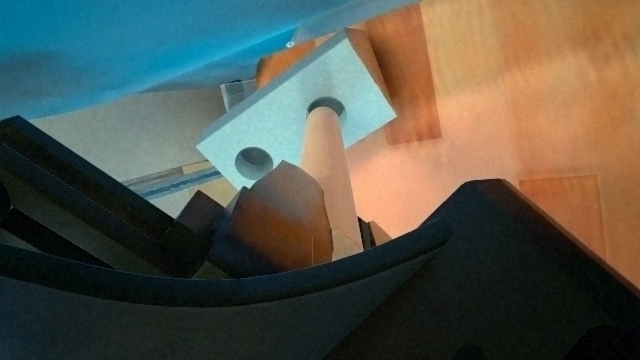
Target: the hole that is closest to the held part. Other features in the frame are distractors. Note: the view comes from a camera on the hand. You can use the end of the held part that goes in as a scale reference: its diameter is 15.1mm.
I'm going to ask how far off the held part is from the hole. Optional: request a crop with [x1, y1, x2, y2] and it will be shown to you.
[250, 70, 390, 210]
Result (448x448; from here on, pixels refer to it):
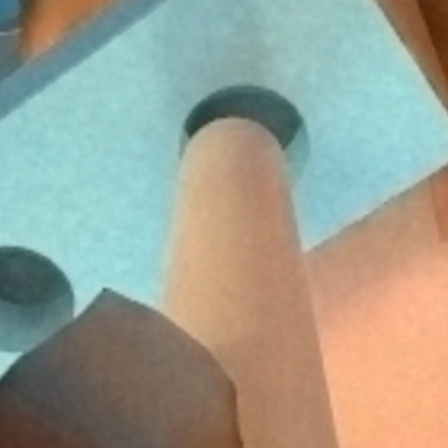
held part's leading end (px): (233, 168)
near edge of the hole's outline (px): (240, 84)
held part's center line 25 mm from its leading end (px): (235, 216)
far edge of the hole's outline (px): (247, 208)
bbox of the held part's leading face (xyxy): [181, 116, 286, 219]
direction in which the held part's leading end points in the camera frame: [0.00, -0.37, 0.93]
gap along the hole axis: 3.1 mm
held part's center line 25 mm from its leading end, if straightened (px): (237, 247)
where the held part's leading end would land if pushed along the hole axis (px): (233, 160)
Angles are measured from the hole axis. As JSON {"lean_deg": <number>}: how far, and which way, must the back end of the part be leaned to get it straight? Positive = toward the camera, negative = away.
{"lean_deg": -10}
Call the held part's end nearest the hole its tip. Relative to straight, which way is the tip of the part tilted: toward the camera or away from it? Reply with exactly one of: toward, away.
away
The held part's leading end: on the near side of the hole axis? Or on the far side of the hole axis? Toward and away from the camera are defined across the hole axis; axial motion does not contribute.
far side
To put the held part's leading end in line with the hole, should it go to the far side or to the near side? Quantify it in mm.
near side, 1.8 mm
